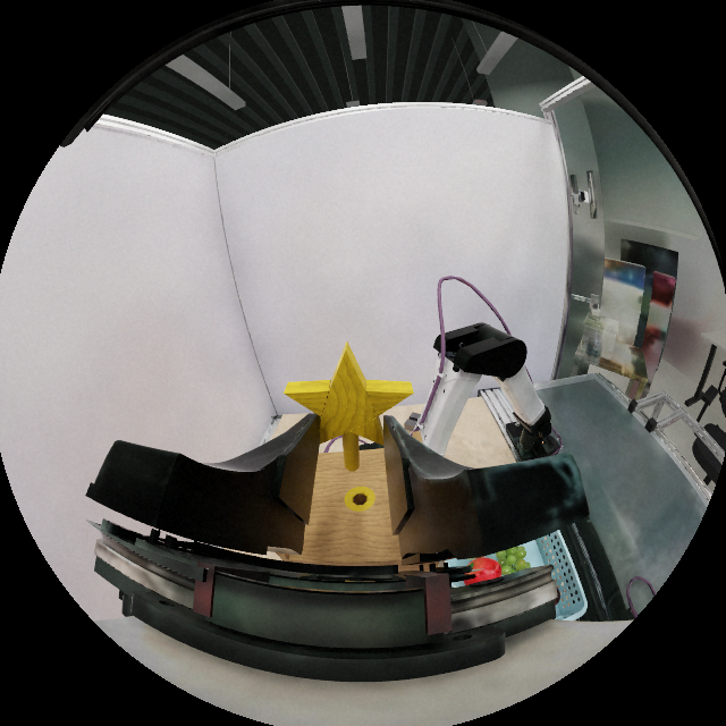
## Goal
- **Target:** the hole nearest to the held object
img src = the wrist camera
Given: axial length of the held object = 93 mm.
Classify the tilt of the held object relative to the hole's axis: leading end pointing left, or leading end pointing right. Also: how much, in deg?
7° left

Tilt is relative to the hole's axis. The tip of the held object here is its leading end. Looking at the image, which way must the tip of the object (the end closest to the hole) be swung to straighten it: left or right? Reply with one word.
right

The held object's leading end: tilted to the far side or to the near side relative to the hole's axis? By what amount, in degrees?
5° to the far side

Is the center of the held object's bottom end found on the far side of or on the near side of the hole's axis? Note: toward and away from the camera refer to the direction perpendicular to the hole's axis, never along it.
Far side

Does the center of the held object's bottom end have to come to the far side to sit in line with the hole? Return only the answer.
No
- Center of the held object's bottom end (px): (352, 467)
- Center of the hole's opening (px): (359, 498)
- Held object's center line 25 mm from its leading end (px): (350, 443)
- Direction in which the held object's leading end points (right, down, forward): [0.01, 0.87, 0.49]
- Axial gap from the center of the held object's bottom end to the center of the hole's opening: 33.7 mm
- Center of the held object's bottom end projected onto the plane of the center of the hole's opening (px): (359, 493)
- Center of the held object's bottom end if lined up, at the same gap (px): (352, 472)
